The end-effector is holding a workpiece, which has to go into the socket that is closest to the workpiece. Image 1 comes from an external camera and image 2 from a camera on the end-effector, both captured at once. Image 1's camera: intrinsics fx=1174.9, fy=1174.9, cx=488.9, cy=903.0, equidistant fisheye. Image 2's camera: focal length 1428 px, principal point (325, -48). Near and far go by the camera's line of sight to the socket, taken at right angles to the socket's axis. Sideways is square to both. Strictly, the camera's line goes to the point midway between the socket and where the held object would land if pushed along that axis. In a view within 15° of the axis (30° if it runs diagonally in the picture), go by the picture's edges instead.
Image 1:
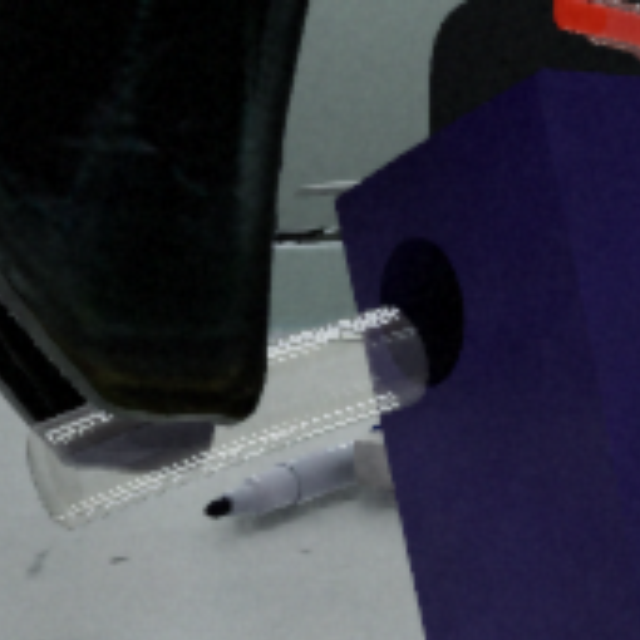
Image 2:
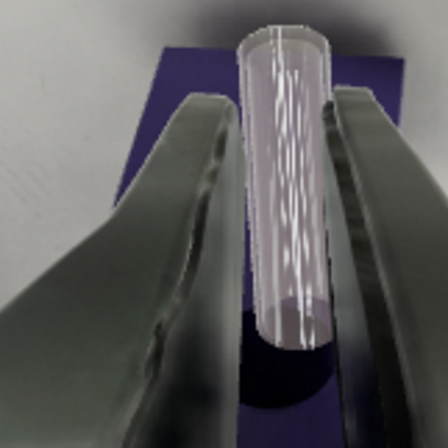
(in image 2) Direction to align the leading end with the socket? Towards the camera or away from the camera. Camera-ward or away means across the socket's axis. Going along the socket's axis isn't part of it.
towards
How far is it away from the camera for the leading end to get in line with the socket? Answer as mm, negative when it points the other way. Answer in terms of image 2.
-3.0
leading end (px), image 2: (300, 320)
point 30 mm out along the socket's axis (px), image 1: (105, 360)
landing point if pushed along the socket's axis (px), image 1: (412, 354)
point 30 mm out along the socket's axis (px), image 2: (259, 148)
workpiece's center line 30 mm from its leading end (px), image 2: (285, 87)
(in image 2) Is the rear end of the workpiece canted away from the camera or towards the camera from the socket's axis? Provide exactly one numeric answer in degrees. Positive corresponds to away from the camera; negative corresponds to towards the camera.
8
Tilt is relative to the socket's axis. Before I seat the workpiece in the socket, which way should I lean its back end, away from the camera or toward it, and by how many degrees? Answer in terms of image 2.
Toward the camera, by 8 degrees.
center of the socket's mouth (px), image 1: (419, 312)
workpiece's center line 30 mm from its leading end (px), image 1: (101, 458)
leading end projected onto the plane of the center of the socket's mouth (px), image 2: (300, 331)
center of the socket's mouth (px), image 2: (272, 355)
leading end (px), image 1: (395, 356)
